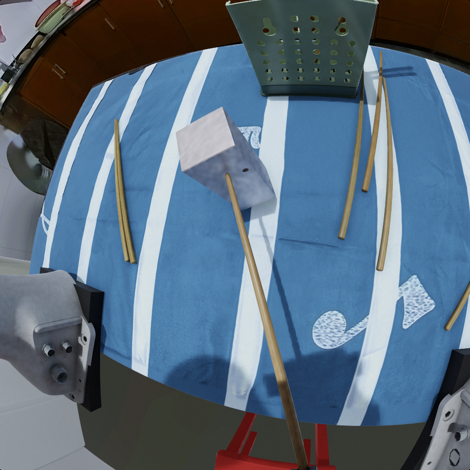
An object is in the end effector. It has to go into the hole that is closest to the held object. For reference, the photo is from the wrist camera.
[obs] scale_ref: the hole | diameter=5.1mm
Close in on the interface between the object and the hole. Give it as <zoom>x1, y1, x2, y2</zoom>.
<zoom>170, 130, 270, 230</zoom>
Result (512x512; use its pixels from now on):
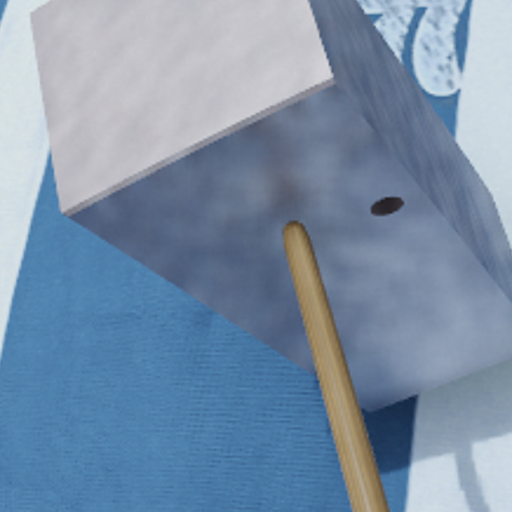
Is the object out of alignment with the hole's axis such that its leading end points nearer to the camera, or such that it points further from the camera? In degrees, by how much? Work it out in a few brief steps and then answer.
Leading end at (292, 224)
30 mm back along its center line: (344, 413)
If it were straight, that would be at (344, 415)
The difference has a component of 1.8 px nearer to the camera
At about 2.66 px/mm, that's 1.8 / 2.66 = 0.7 mm
Its rear end leans asin(0.7 / 30) = 1° that way, so its leading end points further from the camera
Answer: Further, 1 degree
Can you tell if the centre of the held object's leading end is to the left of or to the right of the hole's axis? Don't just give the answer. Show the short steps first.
Leading end at (292, 224), hole at (387, 206)
Gap along the axis ≈ 1.8 mm
Pushed straight in, it lands at (289, 214)
Its miss has a component of 96.0 px to the left
Scale that way ≈ 6.94 px/mm
Offset = 96.0 / 6.94 = 13.8 mm
Answer: Left
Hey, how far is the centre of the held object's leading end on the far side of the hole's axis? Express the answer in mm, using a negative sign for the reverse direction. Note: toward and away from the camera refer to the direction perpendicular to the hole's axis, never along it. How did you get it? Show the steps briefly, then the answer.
Leading end at (292, 224), hole at (387, 206)
Gap along the axis ≈ 1.8 mm
Pushed straight in, it lands at (289, 214)
Its miss has a component of 19.3 px nearer to the camera
Scale that way ≈ 3.44 px/mm
Offset = 19.3 / 3.44 = 5.6 mm
Answer: -5.6
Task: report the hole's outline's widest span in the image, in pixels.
35 px
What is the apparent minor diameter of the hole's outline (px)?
17 px
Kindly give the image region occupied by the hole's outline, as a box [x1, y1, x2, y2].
[370, 196, 403, 215]
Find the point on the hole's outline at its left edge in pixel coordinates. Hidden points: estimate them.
(370, 211)
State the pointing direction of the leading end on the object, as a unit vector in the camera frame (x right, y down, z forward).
[-0.24, -0.93, 0.27]
